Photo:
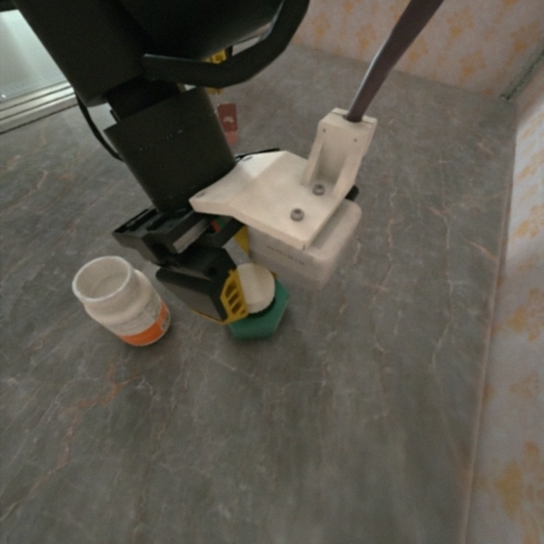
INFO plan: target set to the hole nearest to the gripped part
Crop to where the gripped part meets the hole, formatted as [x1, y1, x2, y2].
[200, 240, 300, 340]
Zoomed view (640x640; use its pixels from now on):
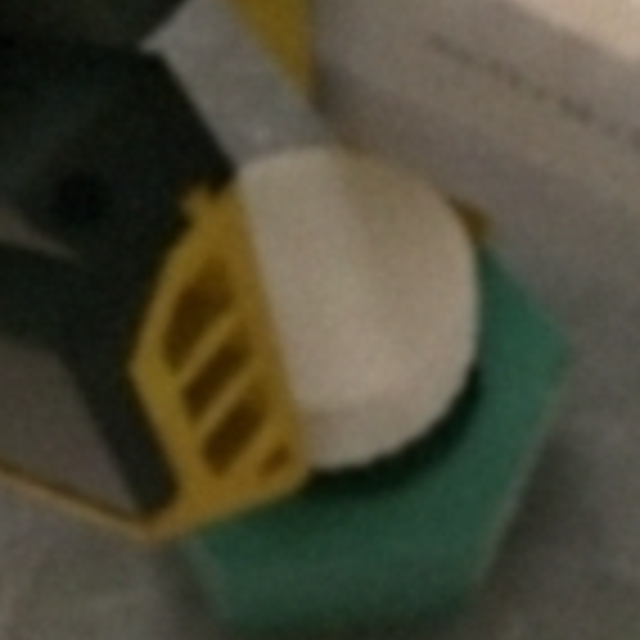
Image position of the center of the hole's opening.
(336, 360)
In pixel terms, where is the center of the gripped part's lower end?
(325, 329)
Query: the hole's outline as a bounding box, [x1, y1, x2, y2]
[186, 233, 484, 500]
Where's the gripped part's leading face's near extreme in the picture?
(326, 467)
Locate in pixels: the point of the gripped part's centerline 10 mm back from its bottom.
(319, 291)
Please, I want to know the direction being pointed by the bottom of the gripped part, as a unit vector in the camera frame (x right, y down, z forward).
[0.00, 0.58, 0.82]
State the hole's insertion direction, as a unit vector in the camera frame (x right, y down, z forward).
[-0.06, 0.56, 0.83]
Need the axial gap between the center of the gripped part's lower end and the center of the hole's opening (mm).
6.8 mm
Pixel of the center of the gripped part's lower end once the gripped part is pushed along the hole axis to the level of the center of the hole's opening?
(325, 353)
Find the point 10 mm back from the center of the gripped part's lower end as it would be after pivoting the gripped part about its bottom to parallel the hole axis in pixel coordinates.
(324, 292)
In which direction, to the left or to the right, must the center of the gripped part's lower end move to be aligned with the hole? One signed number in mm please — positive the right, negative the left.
1.6
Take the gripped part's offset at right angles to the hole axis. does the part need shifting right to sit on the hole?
yes
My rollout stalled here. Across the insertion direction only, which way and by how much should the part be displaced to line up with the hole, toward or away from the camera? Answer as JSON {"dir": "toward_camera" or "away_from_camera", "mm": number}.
{"dir": "toward_camera", "mm": 1.1}
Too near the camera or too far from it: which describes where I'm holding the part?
Too far from it.
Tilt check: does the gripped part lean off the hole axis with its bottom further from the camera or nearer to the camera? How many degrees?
nearer, 2°
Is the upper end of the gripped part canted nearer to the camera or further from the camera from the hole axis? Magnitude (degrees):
further, 2°
